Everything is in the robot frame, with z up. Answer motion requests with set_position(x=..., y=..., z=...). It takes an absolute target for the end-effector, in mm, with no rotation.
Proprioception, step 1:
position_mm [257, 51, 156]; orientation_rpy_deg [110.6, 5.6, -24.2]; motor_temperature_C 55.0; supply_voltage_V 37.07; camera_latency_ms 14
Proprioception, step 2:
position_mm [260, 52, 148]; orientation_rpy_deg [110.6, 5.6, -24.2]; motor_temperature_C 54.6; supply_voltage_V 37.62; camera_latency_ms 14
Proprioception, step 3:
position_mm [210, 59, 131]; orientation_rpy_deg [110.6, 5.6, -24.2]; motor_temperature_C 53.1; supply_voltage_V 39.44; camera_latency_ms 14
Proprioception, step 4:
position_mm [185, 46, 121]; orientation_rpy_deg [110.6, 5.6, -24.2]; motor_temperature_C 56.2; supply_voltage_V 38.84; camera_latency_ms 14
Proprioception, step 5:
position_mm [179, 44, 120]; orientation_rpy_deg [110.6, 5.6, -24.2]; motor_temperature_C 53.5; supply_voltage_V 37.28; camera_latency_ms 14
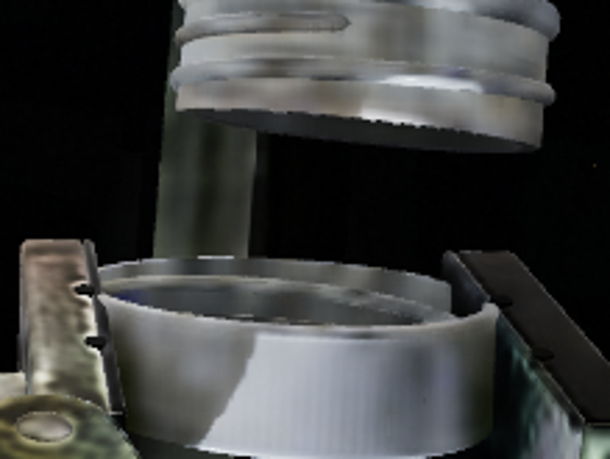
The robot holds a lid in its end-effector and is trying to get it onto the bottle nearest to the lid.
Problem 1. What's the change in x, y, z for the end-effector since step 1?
[-78, -7, -36]

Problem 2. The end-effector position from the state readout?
[179, 44, 120]
